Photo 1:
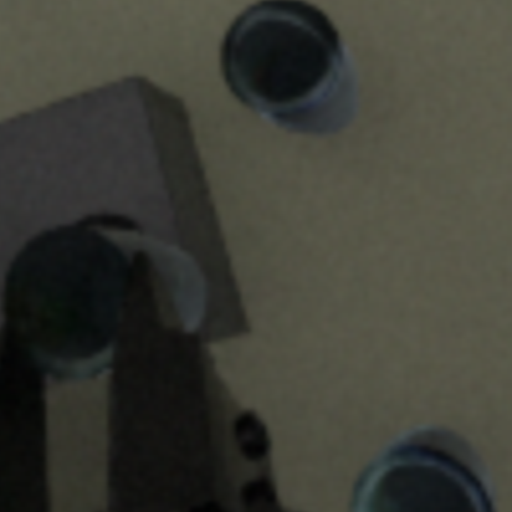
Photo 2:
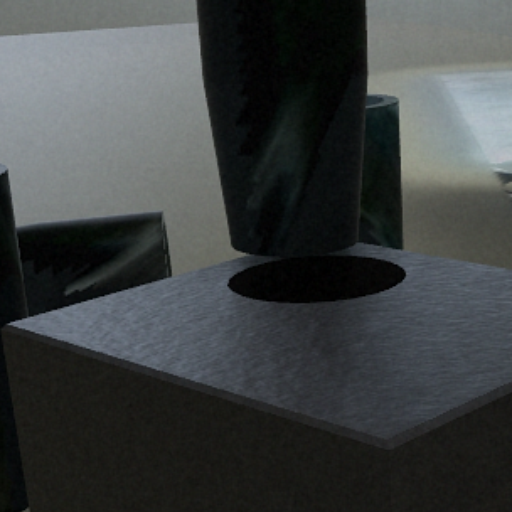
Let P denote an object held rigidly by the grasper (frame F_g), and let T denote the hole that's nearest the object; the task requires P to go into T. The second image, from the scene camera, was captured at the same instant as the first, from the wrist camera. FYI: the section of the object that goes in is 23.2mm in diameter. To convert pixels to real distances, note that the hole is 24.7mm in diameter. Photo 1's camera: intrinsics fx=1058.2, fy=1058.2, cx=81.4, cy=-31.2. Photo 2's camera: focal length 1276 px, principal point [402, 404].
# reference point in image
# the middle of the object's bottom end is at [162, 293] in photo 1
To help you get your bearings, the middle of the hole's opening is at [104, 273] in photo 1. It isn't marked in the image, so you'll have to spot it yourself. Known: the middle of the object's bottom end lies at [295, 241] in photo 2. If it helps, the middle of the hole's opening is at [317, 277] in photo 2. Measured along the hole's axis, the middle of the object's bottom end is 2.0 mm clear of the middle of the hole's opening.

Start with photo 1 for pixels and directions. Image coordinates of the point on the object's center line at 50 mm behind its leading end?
[74, 301]
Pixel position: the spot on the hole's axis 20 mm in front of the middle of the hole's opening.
[70, 272]
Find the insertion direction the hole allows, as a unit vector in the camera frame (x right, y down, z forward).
[0.35, 0.27, 0.90]
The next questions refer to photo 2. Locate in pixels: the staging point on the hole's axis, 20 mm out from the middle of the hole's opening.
[307, 132]
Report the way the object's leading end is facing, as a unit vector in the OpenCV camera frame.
[0.02, 0.94, 0.35]
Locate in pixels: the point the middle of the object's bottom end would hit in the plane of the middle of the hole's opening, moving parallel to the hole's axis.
[296, 255]
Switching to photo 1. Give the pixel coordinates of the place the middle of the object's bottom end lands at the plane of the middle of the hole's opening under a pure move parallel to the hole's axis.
[165, 292]
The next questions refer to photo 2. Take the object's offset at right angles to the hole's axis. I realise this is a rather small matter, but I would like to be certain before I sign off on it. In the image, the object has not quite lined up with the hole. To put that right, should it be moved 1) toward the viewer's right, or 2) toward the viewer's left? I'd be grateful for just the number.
1
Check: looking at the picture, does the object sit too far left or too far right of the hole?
Too far left
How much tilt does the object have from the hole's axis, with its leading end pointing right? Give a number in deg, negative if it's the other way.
-1
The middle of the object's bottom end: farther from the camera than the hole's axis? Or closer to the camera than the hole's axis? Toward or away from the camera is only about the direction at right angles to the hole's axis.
Farther
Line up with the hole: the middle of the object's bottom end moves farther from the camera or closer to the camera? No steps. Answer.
Closer
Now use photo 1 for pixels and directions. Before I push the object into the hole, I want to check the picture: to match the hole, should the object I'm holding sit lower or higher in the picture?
higher
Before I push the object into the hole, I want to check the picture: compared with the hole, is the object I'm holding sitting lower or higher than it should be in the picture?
lower
